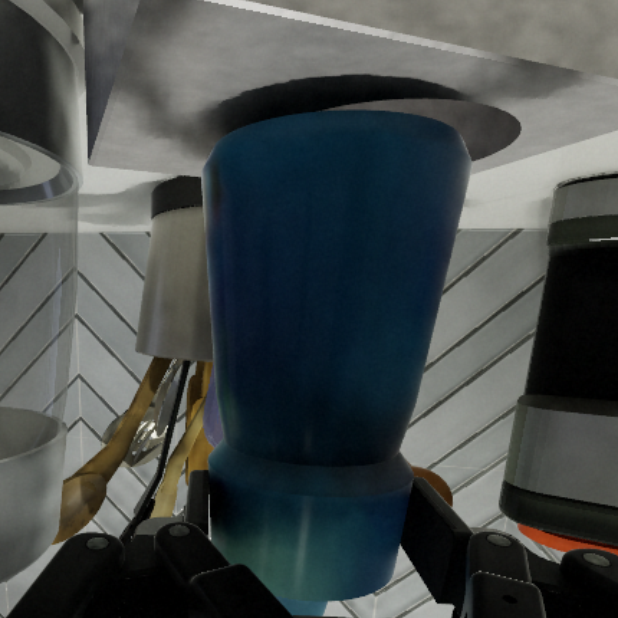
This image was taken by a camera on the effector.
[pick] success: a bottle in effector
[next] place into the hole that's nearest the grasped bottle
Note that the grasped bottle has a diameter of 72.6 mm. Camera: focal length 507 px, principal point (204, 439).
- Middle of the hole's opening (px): (379, 147)
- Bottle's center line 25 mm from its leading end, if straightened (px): (323, 249)
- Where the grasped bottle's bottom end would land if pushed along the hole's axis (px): (332, 132)
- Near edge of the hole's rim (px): (390, 99)
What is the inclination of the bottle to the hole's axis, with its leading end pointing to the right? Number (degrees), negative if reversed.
0
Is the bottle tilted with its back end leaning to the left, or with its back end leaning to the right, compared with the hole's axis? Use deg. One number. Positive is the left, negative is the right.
0
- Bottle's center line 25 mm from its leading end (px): (323, 249)
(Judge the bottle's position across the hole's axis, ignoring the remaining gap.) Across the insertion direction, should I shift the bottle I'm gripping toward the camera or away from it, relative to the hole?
I should shift it away from the camera.
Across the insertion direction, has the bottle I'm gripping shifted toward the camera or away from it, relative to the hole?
It has shifted toward the camera.
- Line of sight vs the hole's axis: 75°
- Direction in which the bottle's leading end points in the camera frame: [0.02, -0.97, -0.25]
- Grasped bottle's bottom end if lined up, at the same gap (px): (377, 168)
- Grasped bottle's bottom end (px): (331, 154)
